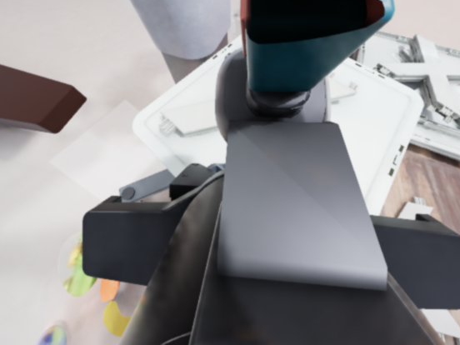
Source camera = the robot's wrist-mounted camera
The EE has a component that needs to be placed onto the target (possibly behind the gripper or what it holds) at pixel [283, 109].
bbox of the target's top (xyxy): [123, 15, 428, 340]
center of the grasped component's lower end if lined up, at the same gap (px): (284, 105)
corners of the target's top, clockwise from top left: (123, 123), (264, 15), (428, 96), (329, 340)
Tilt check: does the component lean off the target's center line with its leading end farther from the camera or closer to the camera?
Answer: farther
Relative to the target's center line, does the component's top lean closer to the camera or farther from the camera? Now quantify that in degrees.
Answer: closer, 2 degrees
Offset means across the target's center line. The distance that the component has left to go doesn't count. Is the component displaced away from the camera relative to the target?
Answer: No
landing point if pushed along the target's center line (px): (257, 109)
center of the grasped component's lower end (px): (258, 105)
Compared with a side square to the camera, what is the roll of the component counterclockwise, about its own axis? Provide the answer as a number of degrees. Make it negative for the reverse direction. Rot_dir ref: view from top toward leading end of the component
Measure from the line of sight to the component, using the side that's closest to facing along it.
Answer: -35
